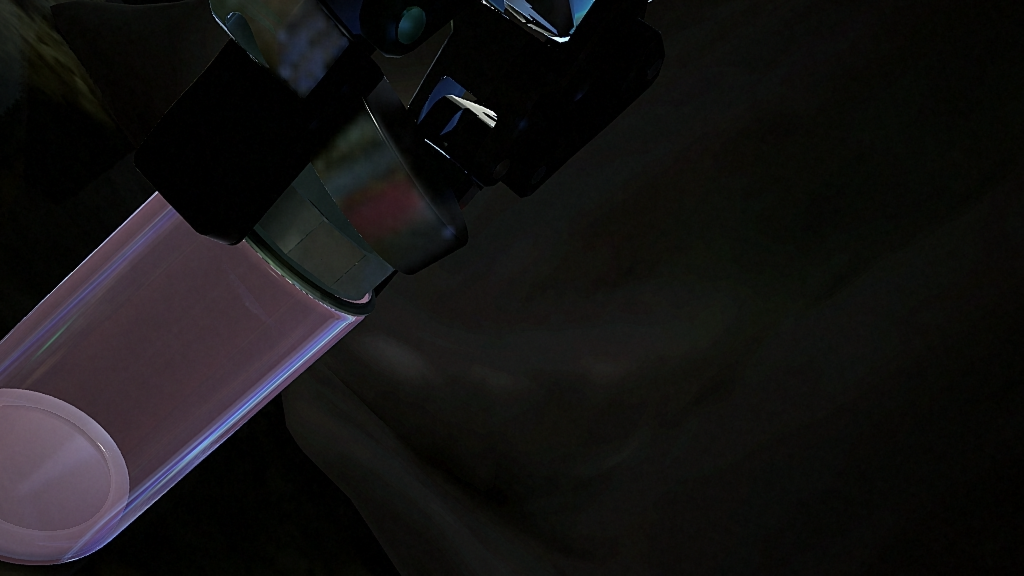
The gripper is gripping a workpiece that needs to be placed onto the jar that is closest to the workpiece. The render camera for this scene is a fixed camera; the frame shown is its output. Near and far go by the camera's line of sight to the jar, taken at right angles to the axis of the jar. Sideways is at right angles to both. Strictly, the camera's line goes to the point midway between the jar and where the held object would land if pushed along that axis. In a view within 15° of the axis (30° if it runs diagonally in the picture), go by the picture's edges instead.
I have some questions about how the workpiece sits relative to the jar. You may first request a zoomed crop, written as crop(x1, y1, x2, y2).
crop(200, 40, 520, 360)
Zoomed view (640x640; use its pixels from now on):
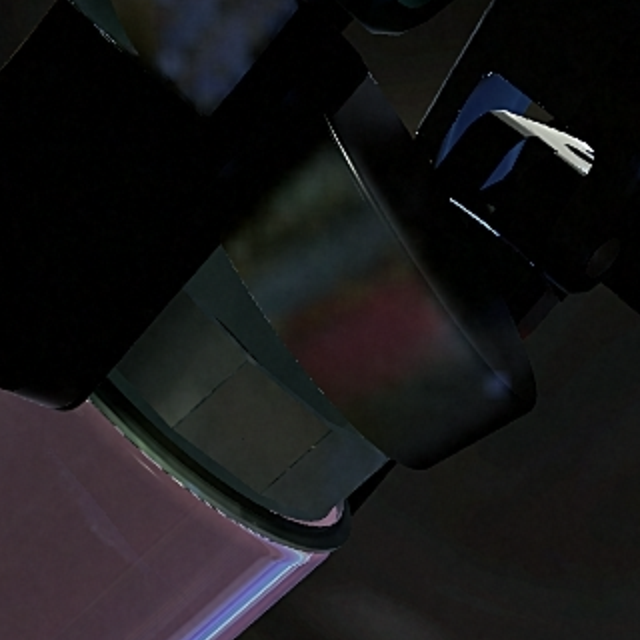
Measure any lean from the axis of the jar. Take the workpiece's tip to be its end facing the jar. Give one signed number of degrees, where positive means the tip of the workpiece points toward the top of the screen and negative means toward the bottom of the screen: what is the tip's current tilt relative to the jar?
11
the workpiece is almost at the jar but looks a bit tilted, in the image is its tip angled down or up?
its tip is angled up.
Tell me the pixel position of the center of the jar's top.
(269, 308)
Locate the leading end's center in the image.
(311, 272)
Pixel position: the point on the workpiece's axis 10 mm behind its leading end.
(400, 219)
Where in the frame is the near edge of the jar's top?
(232, 342)
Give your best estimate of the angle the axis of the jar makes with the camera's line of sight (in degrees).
77
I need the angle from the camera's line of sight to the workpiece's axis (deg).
76
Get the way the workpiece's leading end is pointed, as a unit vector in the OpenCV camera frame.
[-0.87, 0.48, 0.12]
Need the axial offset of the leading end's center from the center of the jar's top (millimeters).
5
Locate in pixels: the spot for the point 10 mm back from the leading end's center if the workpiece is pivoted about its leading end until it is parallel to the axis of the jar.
(388, 202)
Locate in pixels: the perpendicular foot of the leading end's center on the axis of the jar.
(310, 271)
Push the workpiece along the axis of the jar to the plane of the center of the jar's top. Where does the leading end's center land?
(270, 310)
